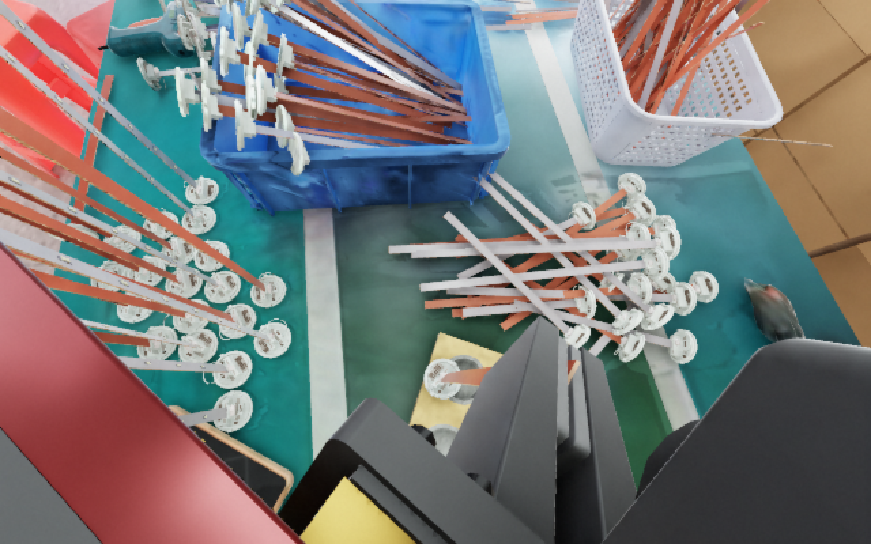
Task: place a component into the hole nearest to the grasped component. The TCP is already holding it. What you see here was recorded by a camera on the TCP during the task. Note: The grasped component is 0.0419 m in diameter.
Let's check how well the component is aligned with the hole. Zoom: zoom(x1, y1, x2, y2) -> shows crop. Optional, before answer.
zoom(360, 300, 510, 450)
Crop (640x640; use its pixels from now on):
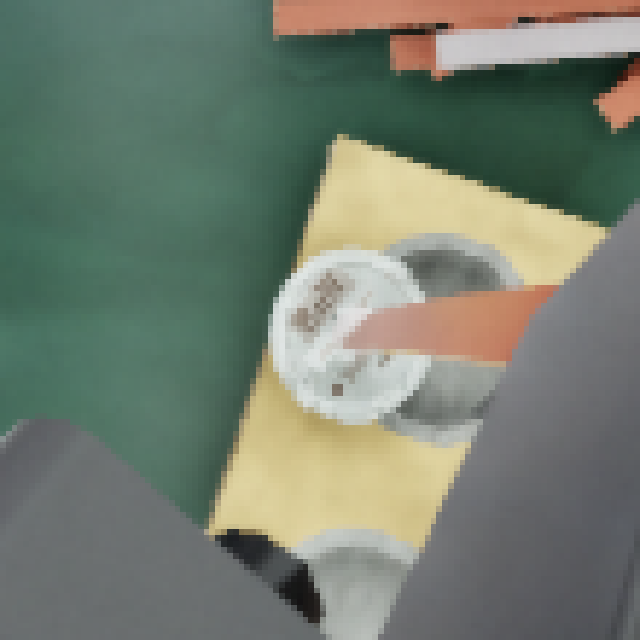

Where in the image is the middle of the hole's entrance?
(441, 335)

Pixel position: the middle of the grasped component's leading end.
(351, 332)

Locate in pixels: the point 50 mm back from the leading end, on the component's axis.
(369, 334)

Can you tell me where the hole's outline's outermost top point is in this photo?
(438, 246)

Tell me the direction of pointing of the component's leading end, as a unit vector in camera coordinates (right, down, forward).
[-0.06, 0.32, 0.95]

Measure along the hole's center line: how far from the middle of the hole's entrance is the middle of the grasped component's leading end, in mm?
Unclear from nearly end-on: roughly 1 to 39 mm. A side view would settle it.

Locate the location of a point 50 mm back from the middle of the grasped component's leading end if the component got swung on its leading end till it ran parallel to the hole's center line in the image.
(373, 332)

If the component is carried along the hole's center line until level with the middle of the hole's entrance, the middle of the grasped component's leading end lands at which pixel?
(348, 332)

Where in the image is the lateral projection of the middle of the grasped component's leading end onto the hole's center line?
(445, 336)

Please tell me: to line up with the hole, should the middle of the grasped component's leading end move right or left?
right

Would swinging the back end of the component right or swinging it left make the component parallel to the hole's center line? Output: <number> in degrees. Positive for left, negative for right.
-1.0

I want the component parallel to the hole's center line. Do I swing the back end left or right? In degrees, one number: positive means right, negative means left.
+1.0
